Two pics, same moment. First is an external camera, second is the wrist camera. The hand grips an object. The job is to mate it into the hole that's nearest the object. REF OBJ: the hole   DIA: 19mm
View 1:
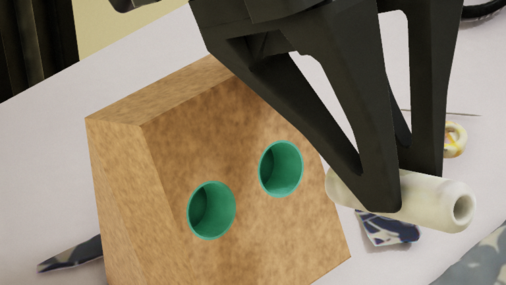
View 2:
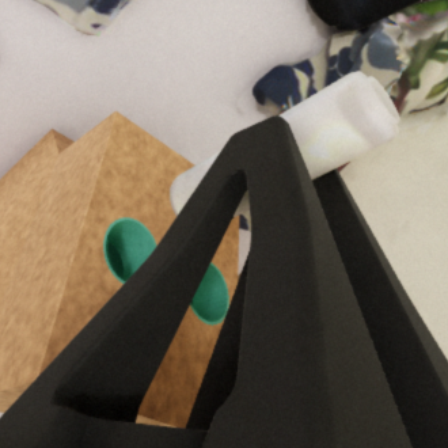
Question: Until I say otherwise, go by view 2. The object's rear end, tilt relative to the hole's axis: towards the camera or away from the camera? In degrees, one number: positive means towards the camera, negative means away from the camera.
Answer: -2
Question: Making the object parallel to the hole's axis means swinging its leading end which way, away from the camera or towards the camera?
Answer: away
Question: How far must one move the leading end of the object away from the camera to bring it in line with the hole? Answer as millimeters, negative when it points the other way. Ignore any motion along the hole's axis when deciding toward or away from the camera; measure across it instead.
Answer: 1
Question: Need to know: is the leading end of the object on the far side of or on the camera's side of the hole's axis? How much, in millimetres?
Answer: camera's side, 1 mm
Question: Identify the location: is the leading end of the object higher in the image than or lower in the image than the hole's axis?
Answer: higher
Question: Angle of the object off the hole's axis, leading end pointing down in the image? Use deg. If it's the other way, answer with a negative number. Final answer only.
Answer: 1
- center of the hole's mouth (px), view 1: (281,168)
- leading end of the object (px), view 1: (338,180)
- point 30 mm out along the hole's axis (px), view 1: (334,178)
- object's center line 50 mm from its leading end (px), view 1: (443,204)
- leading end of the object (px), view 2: (186,206)
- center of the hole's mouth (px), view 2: (132,251)
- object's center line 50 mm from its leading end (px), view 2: (350,117)
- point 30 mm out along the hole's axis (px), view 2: (203,217)
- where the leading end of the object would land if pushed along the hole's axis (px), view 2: (124,237)
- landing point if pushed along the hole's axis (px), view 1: (290,171)
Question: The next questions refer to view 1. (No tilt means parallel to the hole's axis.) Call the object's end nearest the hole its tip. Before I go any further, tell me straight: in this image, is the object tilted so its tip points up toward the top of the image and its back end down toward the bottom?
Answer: Yes
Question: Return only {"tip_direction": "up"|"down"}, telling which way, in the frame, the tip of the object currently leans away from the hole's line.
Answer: {"tip_direction": "up"}
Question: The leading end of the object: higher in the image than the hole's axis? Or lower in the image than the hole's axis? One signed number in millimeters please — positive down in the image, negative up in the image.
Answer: 0
